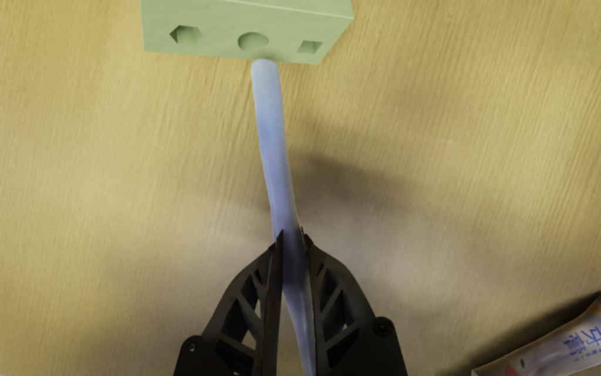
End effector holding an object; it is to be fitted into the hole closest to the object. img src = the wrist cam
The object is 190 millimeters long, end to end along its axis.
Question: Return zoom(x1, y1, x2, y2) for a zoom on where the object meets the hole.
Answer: zoom(170, 0, 370, 200)
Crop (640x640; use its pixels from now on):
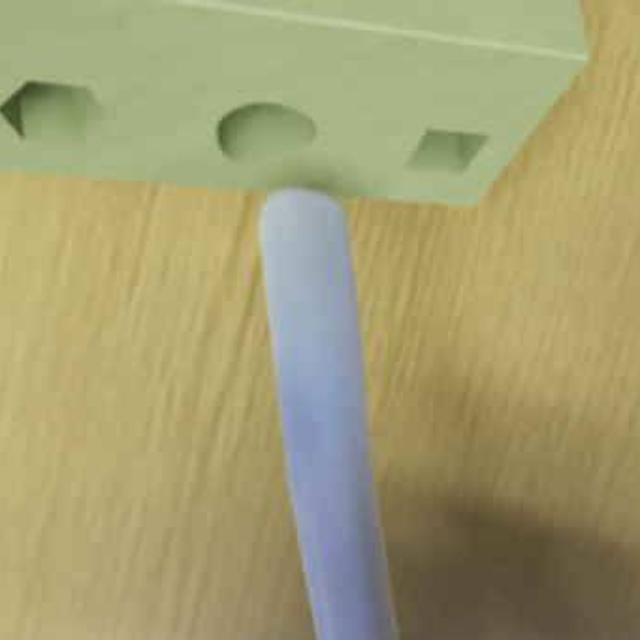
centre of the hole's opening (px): (264, 134)
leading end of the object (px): (297, 201)
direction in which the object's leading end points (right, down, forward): [-0.14, -0.97, 0.18]
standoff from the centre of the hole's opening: 16.4 mm
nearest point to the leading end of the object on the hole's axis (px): (277, 222)
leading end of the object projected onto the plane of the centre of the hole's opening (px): (284, 111)

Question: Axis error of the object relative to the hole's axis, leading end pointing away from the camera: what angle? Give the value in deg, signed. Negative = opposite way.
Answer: 1

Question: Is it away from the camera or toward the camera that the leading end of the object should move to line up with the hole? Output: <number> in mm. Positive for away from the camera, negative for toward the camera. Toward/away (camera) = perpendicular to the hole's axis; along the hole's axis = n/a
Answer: 5.7

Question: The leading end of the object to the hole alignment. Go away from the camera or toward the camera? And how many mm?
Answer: away, 5.7 mm

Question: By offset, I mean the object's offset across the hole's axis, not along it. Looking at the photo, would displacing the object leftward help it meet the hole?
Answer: Yes
